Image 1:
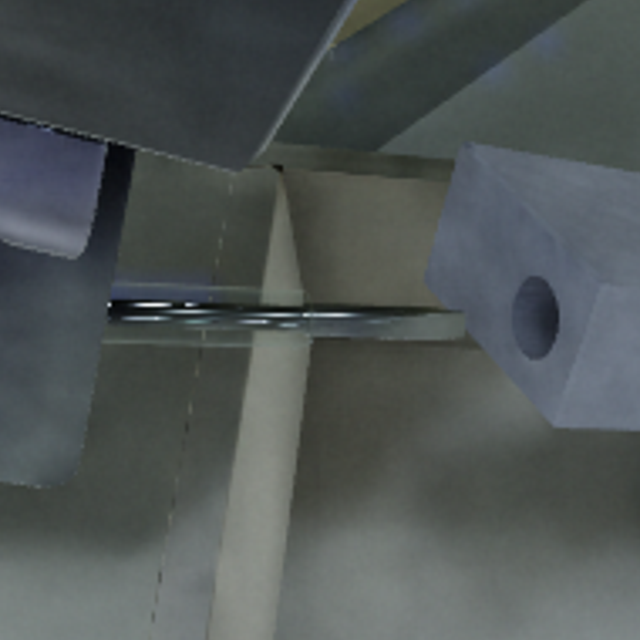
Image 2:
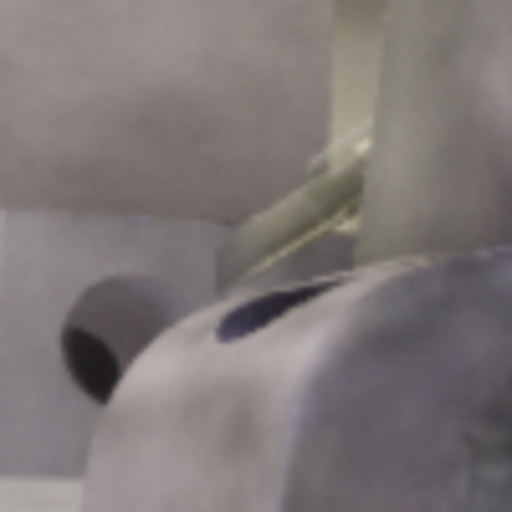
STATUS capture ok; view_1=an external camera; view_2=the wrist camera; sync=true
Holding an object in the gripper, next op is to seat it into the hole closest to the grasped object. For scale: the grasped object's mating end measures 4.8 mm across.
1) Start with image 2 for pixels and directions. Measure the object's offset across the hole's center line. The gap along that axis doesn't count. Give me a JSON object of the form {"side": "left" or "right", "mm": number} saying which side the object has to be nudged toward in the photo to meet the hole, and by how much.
{"side": "left", "mm": 4}
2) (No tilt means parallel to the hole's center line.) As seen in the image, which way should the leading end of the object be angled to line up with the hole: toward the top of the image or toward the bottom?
top
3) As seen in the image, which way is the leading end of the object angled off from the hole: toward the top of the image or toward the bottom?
bottom
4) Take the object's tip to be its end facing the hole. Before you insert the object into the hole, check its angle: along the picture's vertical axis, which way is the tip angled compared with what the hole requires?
Down
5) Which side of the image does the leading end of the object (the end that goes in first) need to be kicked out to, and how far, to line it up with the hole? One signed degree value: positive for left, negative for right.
-16°
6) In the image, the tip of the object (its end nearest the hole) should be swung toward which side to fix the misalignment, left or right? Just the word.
right
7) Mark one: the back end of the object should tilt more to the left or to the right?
left
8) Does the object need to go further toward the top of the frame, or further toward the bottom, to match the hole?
Further toward the bottom
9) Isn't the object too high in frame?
Yes
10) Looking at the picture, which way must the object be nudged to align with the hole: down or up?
Down
